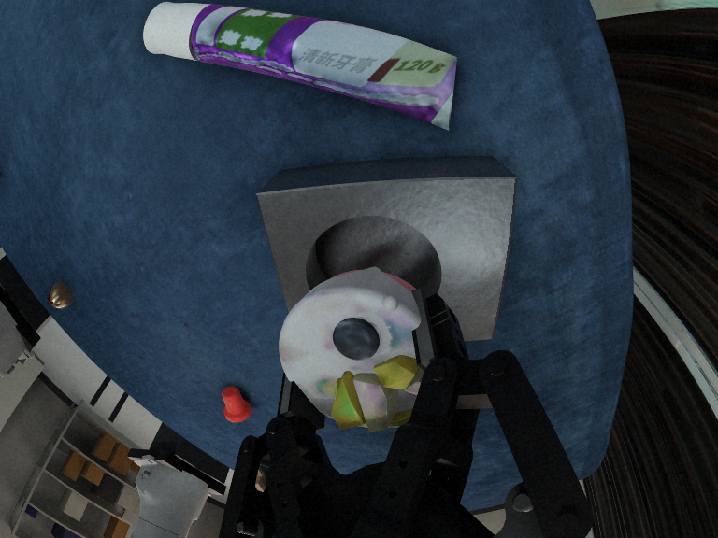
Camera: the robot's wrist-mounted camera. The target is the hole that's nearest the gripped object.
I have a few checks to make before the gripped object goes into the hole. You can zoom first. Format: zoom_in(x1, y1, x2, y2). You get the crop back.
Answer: zoom_in(220, 110, 580, 470)
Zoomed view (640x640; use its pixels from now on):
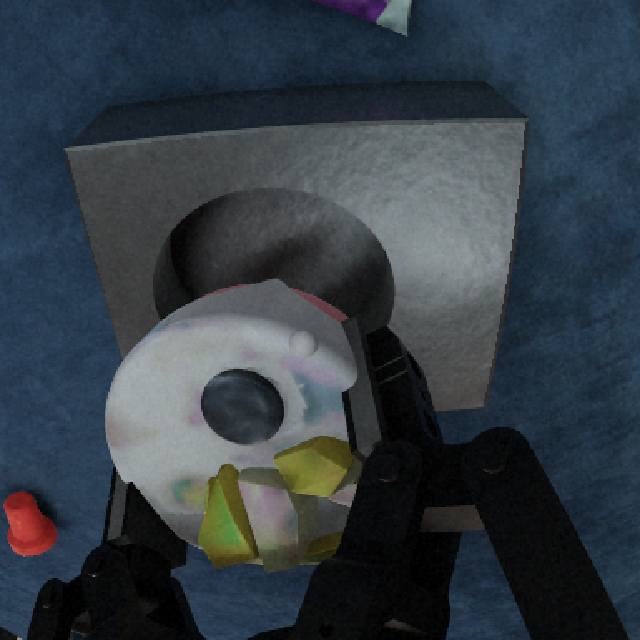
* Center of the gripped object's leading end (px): [267, 399]
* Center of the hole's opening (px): [272, 300]
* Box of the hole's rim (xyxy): [152, 187, 394, 388]
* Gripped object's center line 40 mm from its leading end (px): [226, 487]
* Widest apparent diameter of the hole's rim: 242 px
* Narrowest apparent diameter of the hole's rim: 200 px
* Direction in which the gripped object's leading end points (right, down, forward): [0.25, -0.30, 0.92]
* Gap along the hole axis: 25.6 mm
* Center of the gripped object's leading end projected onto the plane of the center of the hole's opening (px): [272, 340]

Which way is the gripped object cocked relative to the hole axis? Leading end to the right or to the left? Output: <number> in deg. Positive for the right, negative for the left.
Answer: 10.4

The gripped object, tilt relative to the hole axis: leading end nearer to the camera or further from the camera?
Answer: Further

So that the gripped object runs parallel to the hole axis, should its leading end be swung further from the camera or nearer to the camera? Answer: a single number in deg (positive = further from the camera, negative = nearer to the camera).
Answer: -14.4

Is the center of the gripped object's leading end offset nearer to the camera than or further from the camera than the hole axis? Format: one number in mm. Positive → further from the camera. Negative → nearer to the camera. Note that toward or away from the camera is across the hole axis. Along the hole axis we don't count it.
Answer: 15.3

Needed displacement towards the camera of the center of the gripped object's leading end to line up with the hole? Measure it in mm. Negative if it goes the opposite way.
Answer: 15.3
